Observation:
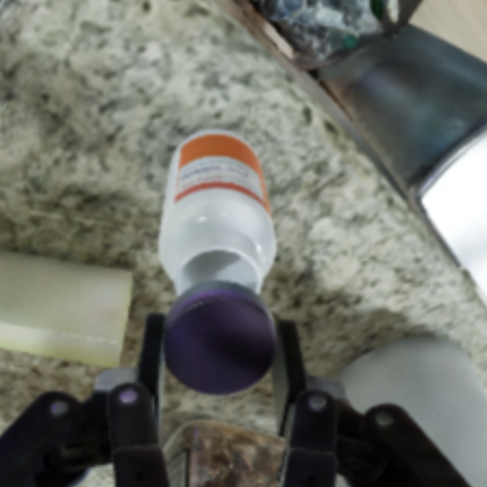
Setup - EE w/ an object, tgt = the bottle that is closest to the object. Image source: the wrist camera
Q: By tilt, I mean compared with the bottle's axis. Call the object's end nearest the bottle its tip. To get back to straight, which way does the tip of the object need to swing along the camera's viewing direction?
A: Toward the camera
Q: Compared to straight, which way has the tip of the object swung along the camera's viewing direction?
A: Away from the camera
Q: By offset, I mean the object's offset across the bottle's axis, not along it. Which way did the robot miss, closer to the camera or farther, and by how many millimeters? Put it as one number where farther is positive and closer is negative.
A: +4 mm
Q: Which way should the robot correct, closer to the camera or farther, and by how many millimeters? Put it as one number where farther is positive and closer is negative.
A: -4 mm
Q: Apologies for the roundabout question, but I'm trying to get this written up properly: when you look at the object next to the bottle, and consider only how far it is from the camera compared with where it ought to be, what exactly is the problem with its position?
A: It's too far from the camera
